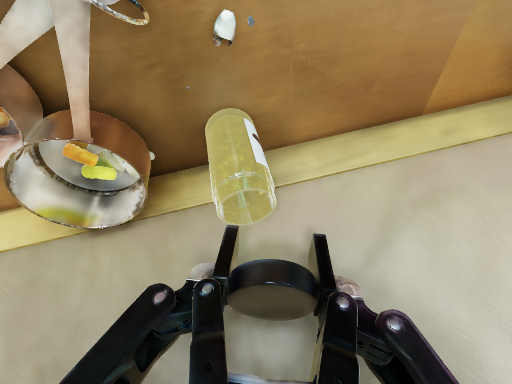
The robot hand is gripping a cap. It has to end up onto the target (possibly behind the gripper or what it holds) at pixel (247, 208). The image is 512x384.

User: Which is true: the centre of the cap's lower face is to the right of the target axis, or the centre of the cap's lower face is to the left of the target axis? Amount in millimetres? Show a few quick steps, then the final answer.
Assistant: Leading end at (271, 281), target at (247, 208)
Gap along the axis ≈ 47.5 mm
Pushed straight on, it lands at (254, 208)
Its miss has a component of 6.6 px to the right
Scale that way ≈ 1.56 px/mm
Offset = 6.6 / 1.56 = 4.2 mm
Answer: 4.2 mm right
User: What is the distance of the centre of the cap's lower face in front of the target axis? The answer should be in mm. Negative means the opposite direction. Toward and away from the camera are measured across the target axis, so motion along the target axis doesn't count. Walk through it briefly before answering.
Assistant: Leading end at (271, 281), target at (247, 208)
Gap along the axis ≈ 47.5 mm
Pushed straight on, it lands at (254, 208)
Its miss has a component of 1.9 px away from the viewer
Scale that way ≈ 0.92 px/mm
Offset = 1.9 / 0.92 = 2.1 mm
Answer: -2.1
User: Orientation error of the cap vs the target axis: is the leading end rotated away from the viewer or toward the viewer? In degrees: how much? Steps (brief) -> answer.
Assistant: If it were straight, the cap would be seen about 71° from end-on
It's seen about 64° from end-on
Its back end leans 71 - 64 = 7° toward the viewer, so its leading end points away from the viewer
Answer: 7° away
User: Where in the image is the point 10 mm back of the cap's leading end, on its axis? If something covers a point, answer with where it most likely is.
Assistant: (271, 300)
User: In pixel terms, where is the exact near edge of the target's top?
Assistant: (242, 189)
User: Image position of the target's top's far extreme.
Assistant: (251, 224)
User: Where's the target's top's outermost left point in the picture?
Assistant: (217, 215)
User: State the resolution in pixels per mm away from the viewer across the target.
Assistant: 0.9
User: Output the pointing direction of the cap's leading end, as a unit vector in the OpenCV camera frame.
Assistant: [0.06, -0.69, 0.72]
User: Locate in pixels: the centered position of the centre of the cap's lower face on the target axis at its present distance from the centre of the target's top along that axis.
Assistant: (263, 281)
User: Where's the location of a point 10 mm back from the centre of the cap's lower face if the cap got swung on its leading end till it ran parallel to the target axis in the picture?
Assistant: (276, 301)
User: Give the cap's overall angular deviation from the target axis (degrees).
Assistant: 16
